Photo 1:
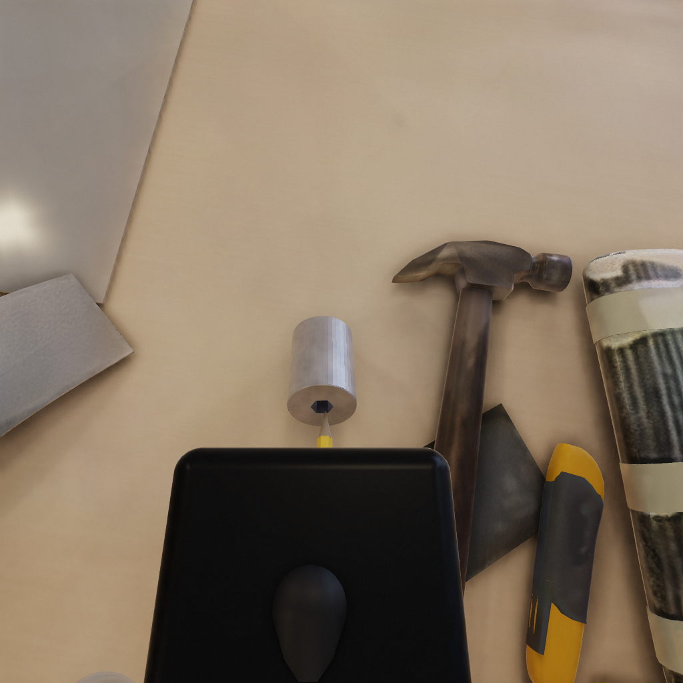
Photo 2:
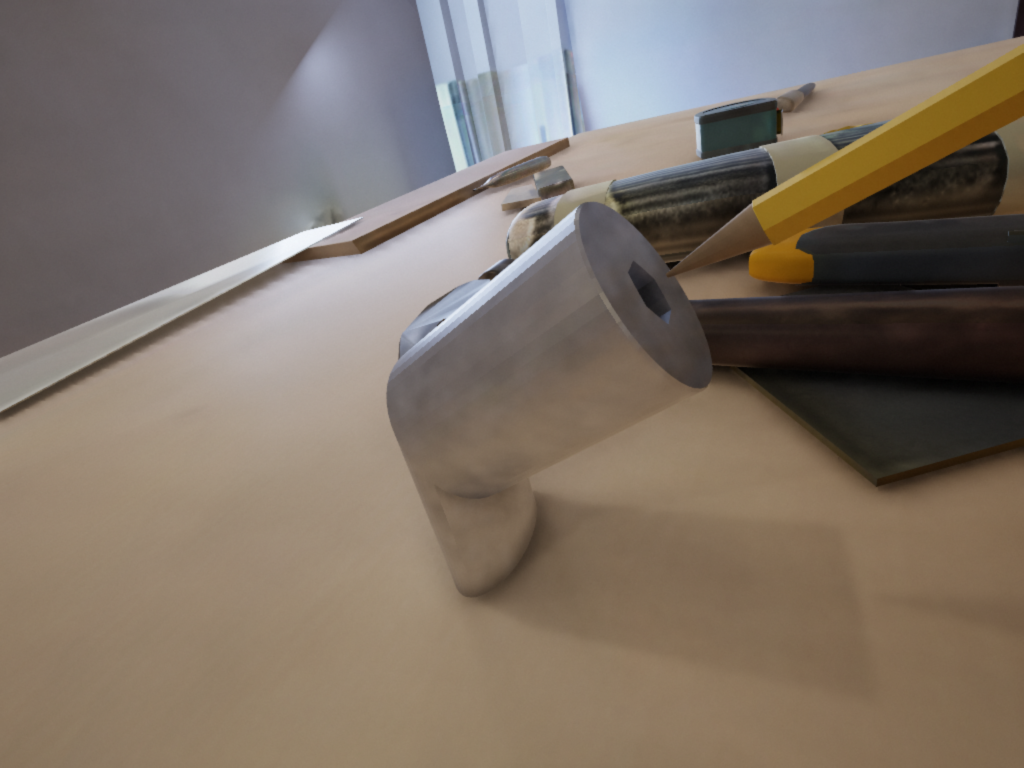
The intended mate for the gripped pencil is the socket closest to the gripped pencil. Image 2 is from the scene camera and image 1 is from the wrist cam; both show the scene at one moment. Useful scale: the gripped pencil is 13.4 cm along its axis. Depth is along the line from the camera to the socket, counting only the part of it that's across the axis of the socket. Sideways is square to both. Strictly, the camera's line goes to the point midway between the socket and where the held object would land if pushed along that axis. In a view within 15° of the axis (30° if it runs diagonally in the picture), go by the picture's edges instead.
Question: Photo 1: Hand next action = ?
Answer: Tilt the gripped pencil's tail end 5 degrees toward the camera, pivoting on its leading end. Shift the gripped pencil 1.7 mm left. Then push it straight in.
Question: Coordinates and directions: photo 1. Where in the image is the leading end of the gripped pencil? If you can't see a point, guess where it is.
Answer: (325, 411)
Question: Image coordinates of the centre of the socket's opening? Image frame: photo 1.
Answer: (322, 406)
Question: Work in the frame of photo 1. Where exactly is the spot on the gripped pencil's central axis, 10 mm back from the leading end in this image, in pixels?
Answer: (324, 428)
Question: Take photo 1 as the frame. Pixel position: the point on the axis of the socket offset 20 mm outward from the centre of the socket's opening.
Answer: (321, 439)
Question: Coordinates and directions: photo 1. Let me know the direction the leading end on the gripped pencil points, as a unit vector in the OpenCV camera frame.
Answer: [-0.01, -0.77, 0.64]
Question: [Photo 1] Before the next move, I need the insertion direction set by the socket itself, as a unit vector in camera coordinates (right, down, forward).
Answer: [-0.02, -0.71, 0.70]
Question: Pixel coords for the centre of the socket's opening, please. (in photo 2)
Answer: (650, 291)
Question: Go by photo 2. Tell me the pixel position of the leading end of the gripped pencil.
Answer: (667, 275)
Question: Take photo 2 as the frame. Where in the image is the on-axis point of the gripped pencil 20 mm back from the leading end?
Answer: (789, 208)
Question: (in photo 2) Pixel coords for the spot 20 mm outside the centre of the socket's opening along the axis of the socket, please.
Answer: (763, 217)
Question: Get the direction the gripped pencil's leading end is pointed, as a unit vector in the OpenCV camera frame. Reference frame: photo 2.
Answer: [-0.74, 0.38, 0.56]
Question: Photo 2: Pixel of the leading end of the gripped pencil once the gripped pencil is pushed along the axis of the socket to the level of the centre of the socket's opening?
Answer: (650, 286)
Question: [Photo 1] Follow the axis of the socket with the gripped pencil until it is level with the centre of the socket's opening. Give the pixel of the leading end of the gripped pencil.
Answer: (325, 406)
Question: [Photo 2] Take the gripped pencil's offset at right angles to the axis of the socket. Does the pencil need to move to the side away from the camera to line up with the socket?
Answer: No
